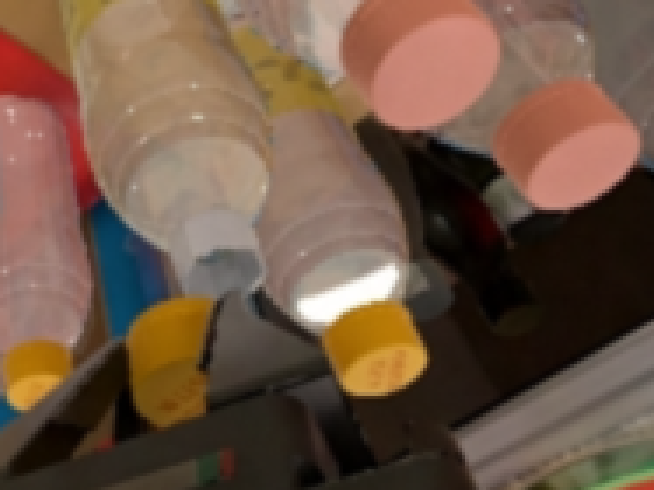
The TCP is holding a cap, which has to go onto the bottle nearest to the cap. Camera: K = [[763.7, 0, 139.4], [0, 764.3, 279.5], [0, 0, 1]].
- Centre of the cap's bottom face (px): (187, 338)
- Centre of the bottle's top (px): (223, 276)
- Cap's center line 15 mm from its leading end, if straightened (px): (199, 385)
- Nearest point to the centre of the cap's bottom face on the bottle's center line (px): (241, 332)
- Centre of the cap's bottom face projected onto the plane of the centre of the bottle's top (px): (172, 282)

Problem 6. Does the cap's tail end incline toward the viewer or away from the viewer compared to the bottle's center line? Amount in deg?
Toward, 4.1°

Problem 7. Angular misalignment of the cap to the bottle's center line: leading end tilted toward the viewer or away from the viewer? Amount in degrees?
Away, 4.1°

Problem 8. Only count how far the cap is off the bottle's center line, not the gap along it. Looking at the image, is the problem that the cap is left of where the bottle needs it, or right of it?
It's left of it.

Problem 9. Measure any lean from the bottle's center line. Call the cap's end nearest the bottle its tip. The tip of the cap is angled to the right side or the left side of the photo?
It is angled to the right side.
